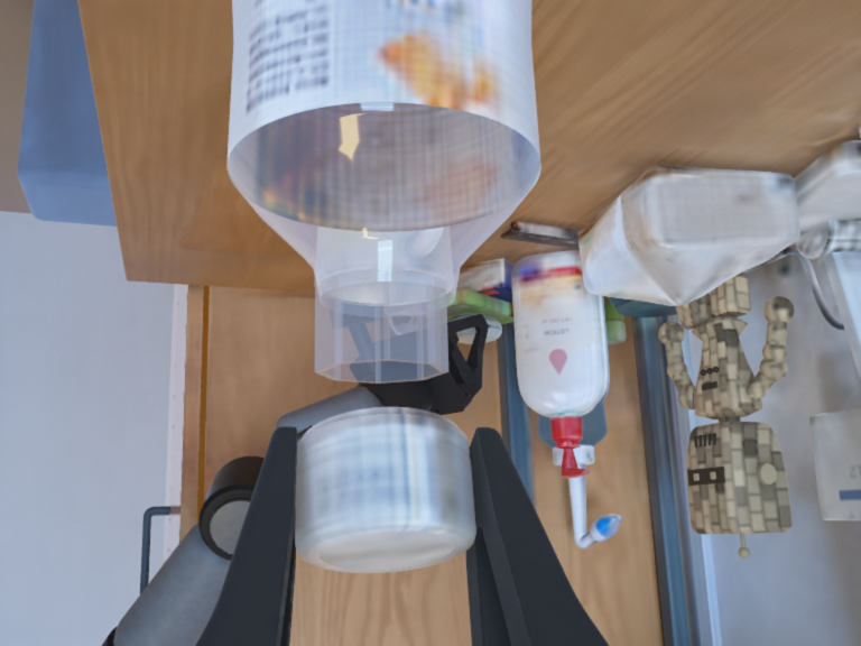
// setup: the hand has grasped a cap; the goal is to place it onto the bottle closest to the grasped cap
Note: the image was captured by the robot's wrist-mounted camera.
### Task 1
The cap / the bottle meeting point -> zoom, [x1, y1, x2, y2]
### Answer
[270, 300, 590, 620]
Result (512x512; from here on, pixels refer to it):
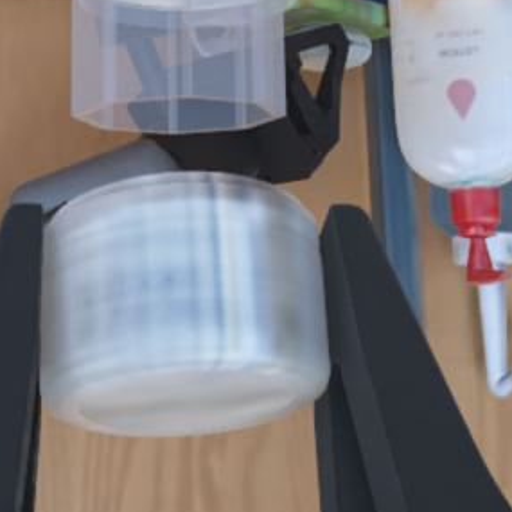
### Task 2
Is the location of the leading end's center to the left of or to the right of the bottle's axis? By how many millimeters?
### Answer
left, 0.4 mm
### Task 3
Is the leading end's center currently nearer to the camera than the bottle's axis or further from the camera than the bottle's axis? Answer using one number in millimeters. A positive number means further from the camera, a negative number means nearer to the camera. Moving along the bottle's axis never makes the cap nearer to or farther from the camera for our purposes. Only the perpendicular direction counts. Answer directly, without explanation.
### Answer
-6.0
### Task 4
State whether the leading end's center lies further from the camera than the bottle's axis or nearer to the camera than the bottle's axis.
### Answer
nearer
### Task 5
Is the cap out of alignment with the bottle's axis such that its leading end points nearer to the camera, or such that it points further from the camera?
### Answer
further
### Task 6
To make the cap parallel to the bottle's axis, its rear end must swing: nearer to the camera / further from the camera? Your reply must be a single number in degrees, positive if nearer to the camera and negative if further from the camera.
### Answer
-17.1
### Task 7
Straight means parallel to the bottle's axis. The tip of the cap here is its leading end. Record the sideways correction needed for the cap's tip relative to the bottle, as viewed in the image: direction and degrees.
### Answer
Right, 2.4°
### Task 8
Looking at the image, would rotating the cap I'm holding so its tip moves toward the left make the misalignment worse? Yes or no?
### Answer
Yes
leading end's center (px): (177, 221)
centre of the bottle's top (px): (179, 116)
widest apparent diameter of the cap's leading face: 257 px
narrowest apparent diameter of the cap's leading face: 100 px
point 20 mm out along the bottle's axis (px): (181, 296)
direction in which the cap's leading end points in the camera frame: [-0.08, -0.86, 0.51]
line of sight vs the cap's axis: 67.0°
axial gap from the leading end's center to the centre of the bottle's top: 12.5 mm
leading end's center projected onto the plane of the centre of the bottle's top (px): (176, 106)
